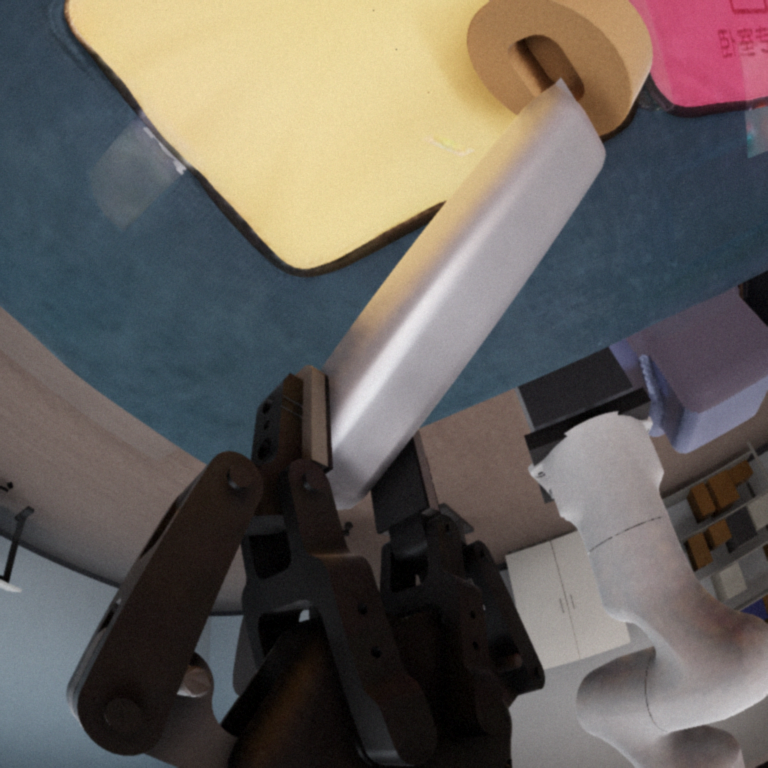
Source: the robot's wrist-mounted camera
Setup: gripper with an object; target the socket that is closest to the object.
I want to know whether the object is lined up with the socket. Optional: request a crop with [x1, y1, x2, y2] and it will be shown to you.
[308, 0, 768, 460]
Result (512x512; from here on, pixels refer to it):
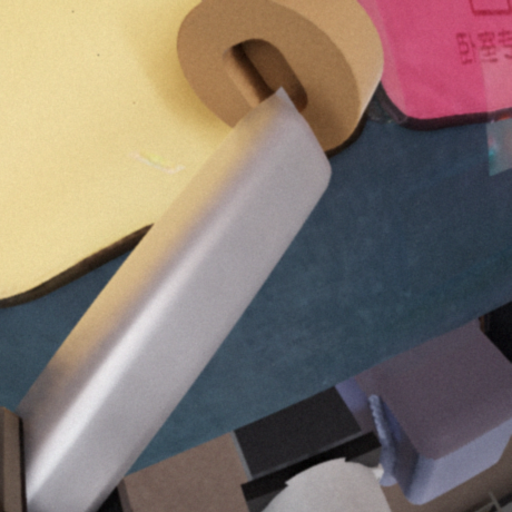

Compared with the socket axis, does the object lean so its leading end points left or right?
right

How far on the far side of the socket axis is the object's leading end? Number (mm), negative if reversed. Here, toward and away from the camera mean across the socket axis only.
-8.4

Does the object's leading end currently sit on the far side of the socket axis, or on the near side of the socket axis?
near side

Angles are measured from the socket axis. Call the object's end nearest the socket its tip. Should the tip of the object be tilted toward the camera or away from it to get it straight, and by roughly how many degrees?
Away from the camera, 3°

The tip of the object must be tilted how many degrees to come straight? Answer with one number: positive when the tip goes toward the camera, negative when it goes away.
-3°

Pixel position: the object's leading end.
[305, 124]

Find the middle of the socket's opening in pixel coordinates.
[264, 80]

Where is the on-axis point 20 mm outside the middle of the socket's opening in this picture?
[244, 104]

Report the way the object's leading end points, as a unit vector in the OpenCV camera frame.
[0.59, -0.80, -0.10]

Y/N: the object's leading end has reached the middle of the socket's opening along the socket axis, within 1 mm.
no

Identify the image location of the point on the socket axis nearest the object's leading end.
[247, 100]

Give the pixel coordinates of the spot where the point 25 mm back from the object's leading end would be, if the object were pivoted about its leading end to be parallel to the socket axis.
[280, 162]

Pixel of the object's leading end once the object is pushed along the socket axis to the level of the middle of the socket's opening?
[320, 102]
